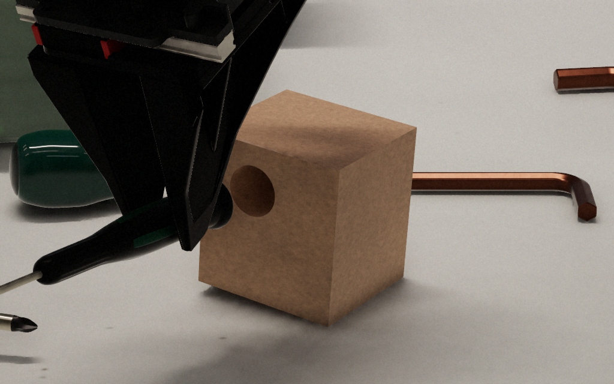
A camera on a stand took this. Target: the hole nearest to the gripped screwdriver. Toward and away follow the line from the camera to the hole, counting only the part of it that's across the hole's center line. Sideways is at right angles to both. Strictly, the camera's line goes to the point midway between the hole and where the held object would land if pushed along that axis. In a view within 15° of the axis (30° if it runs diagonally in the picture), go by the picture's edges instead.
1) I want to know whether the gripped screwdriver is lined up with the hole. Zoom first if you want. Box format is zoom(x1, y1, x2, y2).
zoom(80, 50, 340, 310)
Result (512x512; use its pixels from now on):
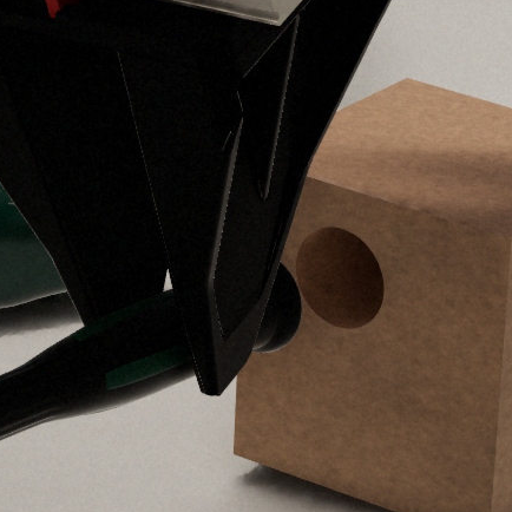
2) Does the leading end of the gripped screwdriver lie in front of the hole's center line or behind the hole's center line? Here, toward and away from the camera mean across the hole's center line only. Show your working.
Leading end at (263, 298), hole at (339, 278)
Gap along the axis ≈ 27.3 mm
Pushed straight in, it lands at (348, 254)
Its miss has a component of 18.5 px toward the viewer
Scale that way ≈ 4.05 px/mm
Offset = 18.5 / 4.05 = 4.6 mm
=> In front
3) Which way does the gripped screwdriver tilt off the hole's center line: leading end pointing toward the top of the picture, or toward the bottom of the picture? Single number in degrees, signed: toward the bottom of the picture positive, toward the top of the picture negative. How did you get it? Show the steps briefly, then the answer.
Leading end at (263, 298)
50 mm back along its center line: (99, 367)
If it were straight, that would be at (95, 387)
The difference has a component of 16.7 px toward the top of the picture
At about 5.78 px/mm, that's 16.7 / 5.78 = 2.9 mm
Its back end leans asin(2.9 / 50) = 3° that way, so its leading end points toward the bottom of the picture
=> 3
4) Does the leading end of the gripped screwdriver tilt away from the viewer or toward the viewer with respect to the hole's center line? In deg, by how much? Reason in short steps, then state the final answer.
If it were straight, the gripped screwdriver would be seen about 41° from end-on
It's seen about 38° from end-on
Its back end leans 41 - 38 = 3° toward the viewer, so its leading end points away from the viewer
=> Away, 3 deg
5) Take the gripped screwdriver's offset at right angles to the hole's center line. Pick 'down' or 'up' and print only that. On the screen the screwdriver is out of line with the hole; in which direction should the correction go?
down
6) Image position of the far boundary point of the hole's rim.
(303, 297)
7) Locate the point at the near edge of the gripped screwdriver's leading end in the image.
(300, 279)
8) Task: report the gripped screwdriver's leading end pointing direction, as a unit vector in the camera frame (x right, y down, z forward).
[0.53, -0.23, 0.81]
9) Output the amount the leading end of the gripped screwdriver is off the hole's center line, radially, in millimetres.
5.6 mm
